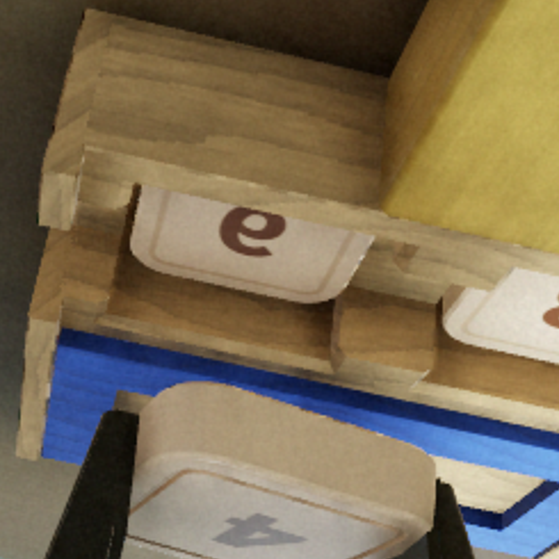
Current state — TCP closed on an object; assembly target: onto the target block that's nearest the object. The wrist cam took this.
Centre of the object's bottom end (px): (258, 459)
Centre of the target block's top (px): (252, 231)
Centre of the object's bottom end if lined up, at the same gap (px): (215, 482)
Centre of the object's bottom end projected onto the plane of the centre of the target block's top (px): (291, 197)
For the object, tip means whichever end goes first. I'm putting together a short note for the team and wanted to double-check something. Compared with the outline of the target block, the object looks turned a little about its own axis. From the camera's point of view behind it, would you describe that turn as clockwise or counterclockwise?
Clockwise
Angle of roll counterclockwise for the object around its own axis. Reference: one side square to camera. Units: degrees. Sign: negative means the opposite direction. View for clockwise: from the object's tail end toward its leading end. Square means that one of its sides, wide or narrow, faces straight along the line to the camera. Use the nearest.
-23
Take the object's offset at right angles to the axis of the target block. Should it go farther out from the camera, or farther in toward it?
Farther out from the camera, 7.8 mm.
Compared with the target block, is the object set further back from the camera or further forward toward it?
Further forward
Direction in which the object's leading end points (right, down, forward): [0.16, -0.87, 0.47]
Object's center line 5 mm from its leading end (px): (251, 507)
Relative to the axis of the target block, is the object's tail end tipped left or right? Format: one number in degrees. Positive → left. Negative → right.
0
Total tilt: 1 degree
